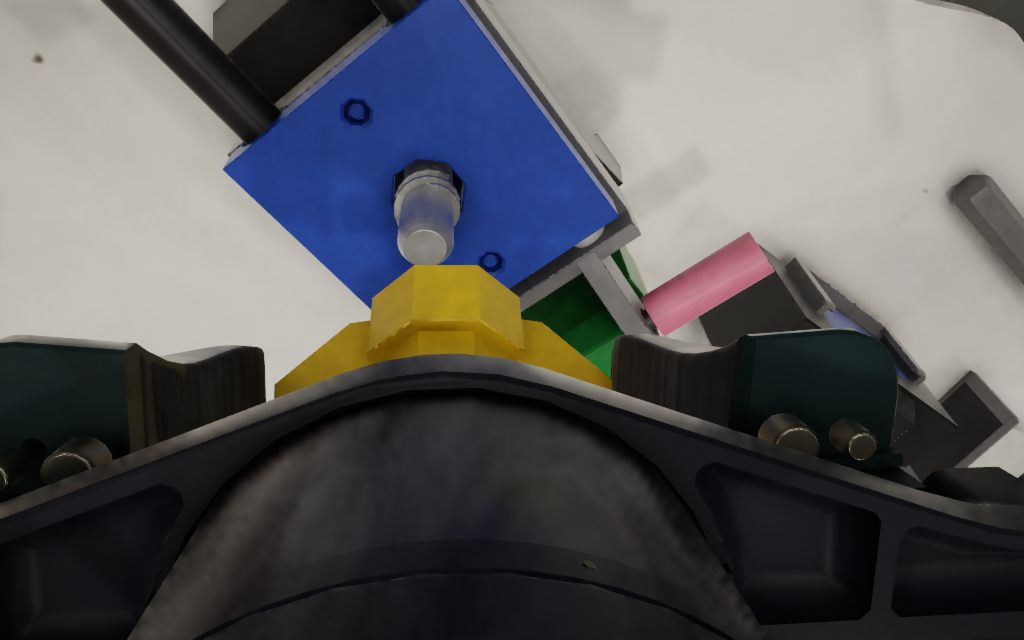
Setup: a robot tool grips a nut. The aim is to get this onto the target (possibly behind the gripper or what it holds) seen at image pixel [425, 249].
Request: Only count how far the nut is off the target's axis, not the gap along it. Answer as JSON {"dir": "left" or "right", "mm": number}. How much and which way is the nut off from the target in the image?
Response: {"dir": "right", "mm": 5.8}
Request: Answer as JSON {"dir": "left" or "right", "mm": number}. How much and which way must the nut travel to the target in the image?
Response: {"dir": "left", "mm": 5.8}
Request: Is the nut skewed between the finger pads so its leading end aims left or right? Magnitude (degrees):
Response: 0.8 degrees right
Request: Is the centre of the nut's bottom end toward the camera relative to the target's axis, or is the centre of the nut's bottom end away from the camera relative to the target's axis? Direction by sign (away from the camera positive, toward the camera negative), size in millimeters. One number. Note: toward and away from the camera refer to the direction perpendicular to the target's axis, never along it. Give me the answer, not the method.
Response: -2.7
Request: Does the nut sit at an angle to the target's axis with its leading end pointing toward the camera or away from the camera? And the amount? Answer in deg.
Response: 9.9 degrees toward
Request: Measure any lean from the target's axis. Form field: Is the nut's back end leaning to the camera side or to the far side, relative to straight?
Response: The back end leans 9.9° to the far side.
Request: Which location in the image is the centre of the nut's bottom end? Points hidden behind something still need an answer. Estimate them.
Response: (446,317)
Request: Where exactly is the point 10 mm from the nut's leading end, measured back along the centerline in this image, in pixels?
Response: (446,347)
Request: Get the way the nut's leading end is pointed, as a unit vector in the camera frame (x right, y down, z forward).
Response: [-0.06, -0.71, 0.71]
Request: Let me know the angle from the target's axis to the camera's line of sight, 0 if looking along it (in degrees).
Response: 29.8
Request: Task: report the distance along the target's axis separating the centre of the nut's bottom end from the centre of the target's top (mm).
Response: 37.0
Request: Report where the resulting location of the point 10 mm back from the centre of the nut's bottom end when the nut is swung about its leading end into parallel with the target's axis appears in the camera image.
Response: (446,342)
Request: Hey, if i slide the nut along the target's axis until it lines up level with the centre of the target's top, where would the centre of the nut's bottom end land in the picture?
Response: (446,241)
